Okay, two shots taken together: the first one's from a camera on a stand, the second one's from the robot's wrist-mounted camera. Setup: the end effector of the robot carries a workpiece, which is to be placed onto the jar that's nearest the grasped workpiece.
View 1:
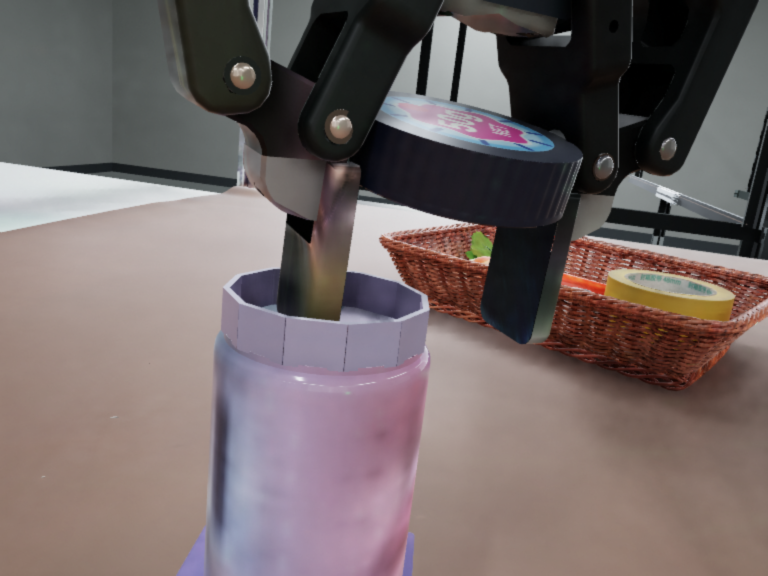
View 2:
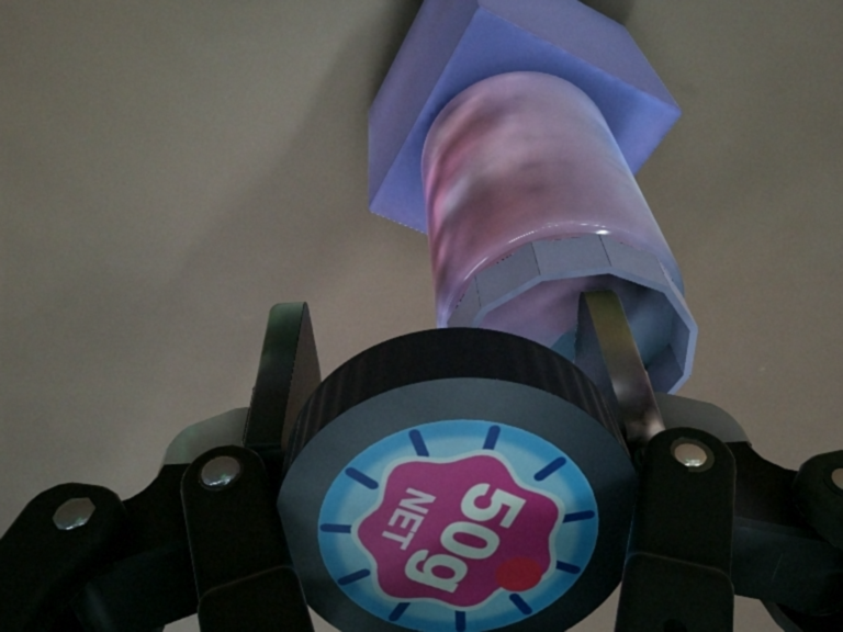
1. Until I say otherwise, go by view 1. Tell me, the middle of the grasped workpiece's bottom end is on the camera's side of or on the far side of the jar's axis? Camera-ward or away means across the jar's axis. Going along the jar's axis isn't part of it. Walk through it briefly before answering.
View 1: leading end at (447, 182), jar at (329, 291)
View 2: leading end at (453, 472), jar at (572, 366)
Let g be the gap along the axis, d the offset away from view 1's camera, and s the offset to the right in view 1
s ≈ 23.5 mm
In view 1 it looks 26.5 mm out along the axis: 0.96 g + 0.26 d - 0.02 s = 26.5
In view 2 it looks -21.9 mm across the axis (right is positive): -0.67 d - 0.74 s = -21.9
Solving: g = 26.3 mm, d = 6.7 mm
Final answer: far side

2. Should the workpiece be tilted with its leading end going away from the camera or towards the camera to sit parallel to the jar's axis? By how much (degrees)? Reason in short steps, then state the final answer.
If it were straight, the workpiece would be seen about 85° from end-on
It's seen about 75° from end-on
Its tail end leans 85 - 75 = 10° towards the camera, so its leading end points away from the camera
Final answer: 10 degrees towards
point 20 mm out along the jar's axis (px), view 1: (337, 201)
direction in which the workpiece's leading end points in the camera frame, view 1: [-0.21, 0.88, 0.43]
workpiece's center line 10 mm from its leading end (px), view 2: (457, 517)
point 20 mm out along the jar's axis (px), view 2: (596, 450)
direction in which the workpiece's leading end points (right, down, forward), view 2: [-0.02, -0.46, 0.89]
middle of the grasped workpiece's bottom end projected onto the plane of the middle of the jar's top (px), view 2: (441, 357)
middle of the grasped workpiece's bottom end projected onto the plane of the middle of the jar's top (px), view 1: (433, 294)

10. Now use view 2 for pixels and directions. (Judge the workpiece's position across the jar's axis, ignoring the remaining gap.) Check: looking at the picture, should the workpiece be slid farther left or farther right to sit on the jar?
Farther right

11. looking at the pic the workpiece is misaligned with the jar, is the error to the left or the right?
to the left
